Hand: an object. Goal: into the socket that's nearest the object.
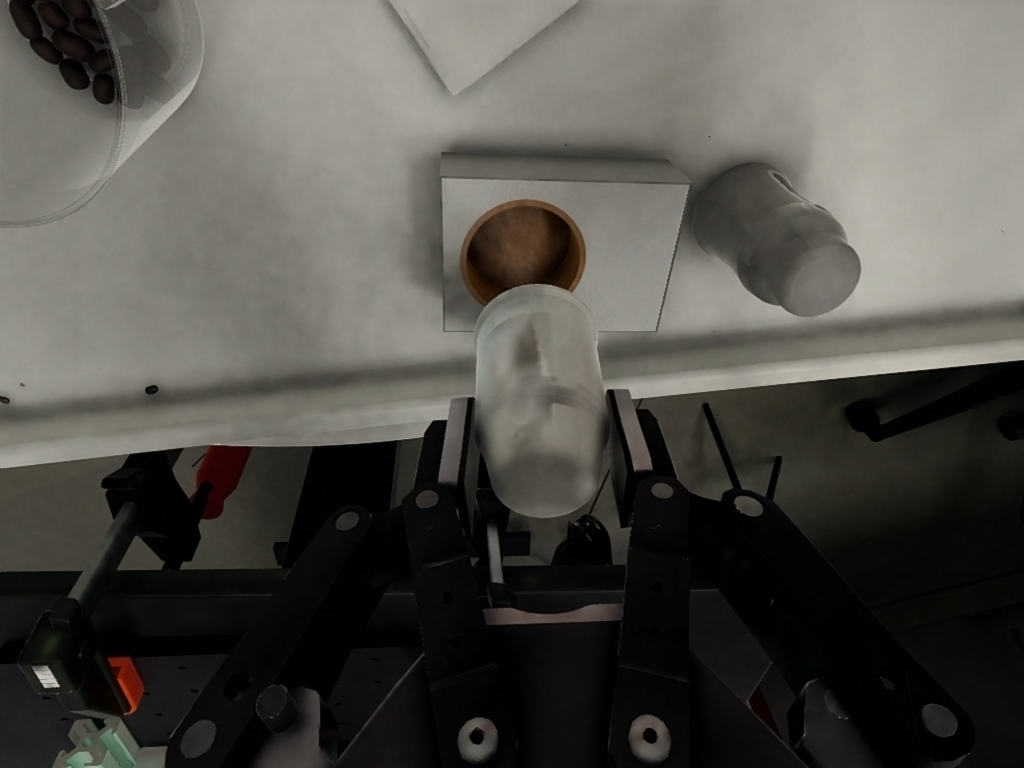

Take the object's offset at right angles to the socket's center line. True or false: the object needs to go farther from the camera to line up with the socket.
False
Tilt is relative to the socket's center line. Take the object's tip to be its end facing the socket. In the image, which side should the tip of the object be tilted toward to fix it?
Left
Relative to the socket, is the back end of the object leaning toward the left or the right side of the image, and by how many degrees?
Toward the left side, 5 degrees
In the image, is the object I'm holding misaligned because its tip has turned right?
Yes
